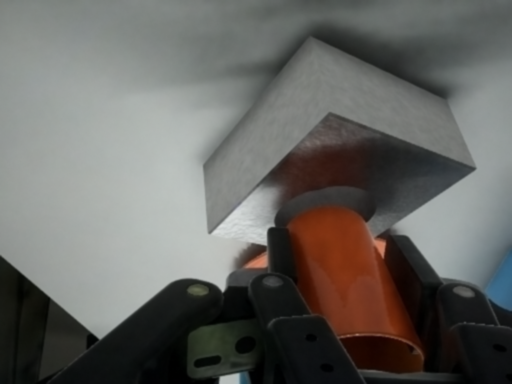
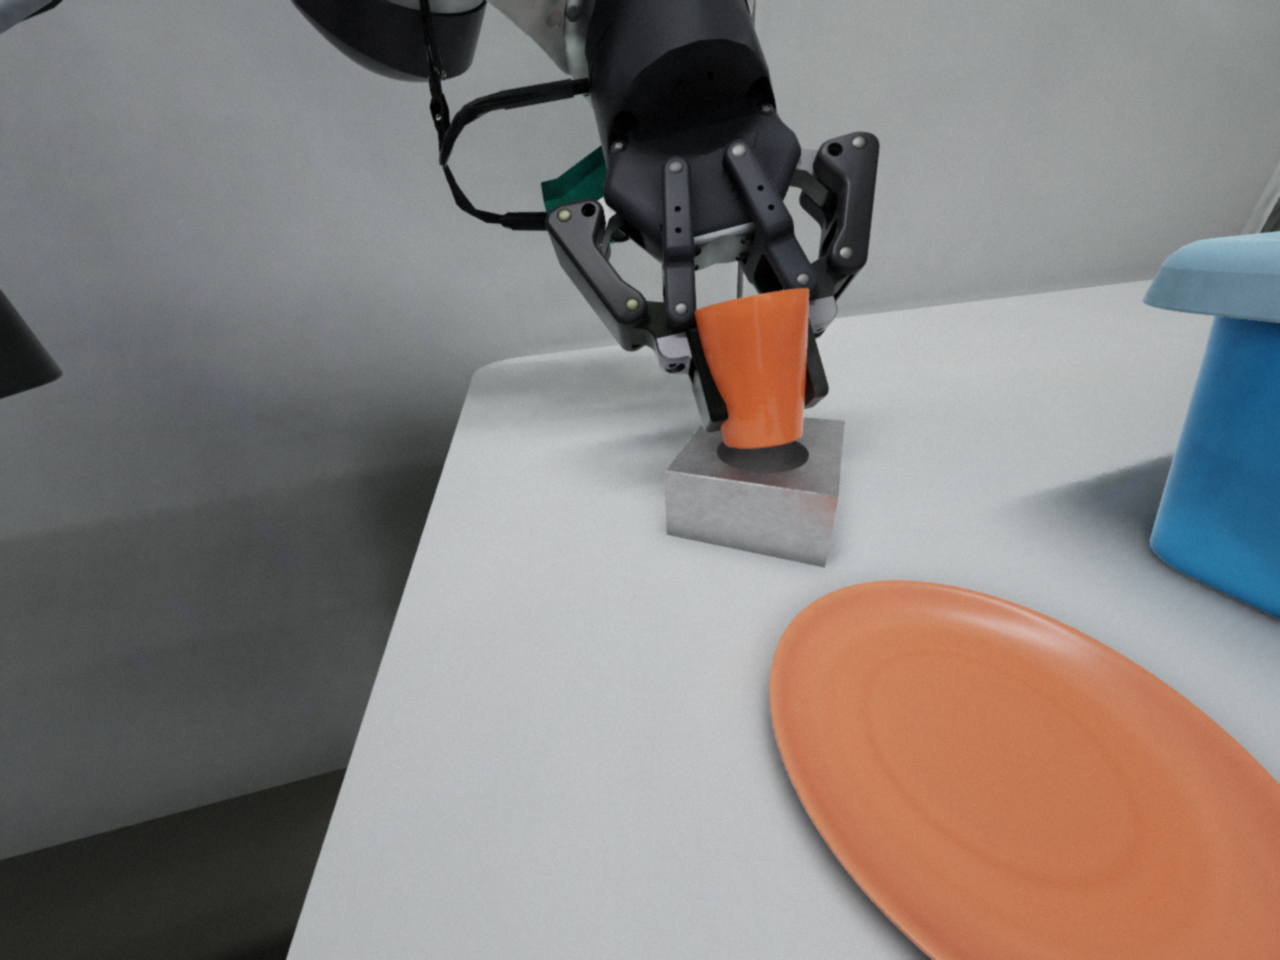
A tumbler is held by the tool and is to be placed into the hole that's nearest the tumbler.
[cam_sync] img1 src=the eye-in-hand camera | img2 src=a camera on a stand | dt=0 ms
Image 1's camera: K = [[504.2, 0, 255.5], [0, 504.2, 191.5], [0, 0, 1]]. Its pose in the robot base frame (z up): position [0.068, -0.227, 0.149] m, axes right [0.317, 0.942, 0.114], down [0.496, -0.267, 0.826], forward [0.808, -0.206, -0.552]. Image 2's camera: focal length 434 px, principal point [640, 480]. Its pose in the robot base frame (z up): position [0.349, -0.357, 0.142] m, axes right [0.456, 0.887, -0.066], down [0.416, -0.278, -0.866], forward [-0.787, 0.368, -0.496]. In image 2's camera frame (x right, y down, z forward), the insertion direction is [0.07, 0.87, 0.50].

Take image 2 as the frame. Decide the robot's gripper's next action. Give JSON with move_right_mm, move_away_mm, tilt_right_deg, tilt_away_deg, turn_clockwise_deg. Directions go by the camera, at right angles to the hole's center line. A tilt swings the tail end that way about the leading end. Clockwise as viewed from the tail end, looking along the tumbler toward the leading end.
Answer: {"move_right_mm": 0.1, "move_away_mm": 2.9, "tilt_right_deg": 9, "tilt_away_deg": -12, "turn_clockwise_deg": 0}

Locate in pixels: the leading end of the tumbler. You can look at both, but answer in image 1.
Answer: [324, 236]

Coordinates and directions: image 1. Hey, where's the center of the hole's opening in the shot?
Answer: [325, 215]

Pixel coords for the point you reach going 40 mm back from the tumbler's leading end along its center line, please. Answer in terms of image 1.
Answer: [344, 334]

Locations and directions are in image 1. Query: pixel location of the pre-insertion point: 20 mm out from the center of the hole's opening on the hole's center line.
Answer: [336, 266]

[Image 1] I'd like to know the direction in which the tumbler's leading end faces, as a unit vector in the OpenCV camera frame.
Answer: [-0.05, -0.66, 0.75]

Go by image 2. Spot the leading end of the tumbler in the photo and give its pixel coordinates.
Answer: [762, 439]

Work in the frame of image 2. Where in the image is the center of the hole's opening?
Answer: [761, 451]

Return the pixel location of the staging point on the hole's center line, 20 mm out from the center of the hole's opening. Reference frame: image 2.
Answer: [765, 405]

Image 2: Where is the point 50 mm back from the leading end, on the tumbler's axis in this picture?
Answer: [750, 308]

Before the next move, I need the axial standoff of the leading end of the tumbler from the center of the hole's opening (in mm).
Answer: 6.7 mm

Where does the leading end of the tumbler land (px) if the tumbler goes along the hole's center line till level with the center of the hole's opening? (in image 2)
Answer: [761, 454]

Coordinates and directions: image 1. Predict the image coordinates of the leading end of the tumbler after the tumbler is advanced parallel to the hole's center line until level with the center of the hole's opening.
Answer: [321, 219]

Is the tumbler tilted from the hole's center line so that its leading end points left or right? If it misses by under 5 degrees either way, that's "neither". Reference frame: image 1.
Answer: neither
